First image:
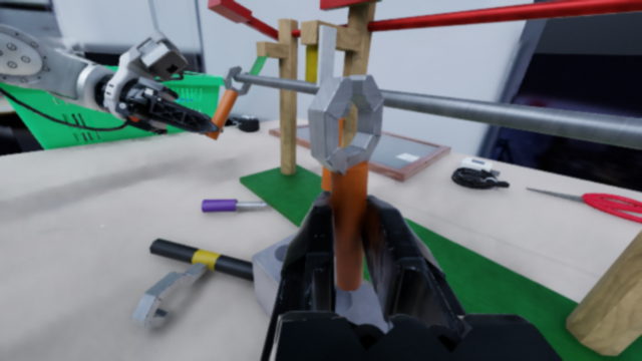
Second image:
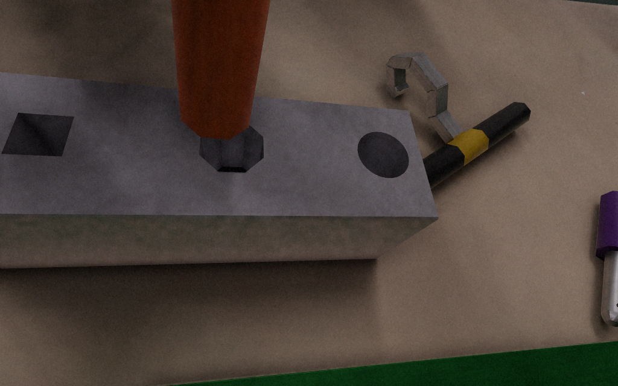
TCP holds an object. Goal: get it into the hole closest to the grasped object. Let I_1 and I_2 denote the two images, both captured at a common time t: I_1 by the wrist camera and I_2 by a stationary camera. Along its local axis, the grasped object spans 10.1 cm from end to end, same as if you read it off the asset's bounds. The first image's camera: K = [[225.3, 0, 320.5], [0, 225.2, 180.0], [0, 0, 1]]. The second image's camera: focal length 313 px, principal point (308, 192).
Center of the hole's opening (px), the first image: (336, 298)
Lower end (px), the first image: (348, 279)
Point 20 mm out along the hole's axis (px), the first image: (340, 273)
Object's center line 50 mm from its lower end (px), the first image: (348, 201)
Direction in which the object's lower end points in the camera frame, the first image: [0.05, 0.89, 0.45]
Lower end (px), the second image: (216, 114)
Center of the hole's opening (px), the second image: (232, 145)
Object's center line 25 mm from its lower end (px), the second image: (221, 9)
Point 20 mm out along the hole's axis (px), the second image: (232, 95)
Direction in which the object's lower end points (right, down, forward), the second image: [-0.27, 0.52, 0.81]
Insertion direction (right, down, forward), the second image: [-0.22, 0.44, 0.87]
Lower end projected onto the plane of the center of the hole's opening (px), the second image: (218, 153)
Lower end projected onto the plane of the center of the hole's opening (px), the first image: (344, 299)
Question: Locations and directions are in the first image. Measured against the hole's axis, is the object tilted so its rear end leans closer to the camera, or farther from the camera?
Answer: Closer
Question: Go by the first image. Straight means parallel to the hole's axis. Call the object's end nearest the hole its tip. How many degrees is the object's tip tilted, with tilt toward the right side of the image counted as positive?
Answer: 6°
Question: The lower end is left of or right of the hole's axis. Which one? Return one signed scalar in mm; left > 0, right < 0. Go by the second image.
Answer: +3.9
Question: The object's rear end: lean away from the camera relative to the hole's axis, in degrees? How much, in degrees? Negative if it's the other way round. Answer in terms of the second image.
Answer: +5
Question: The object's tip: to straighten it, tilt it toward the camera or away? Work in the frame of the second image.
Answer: Away, by 5°.
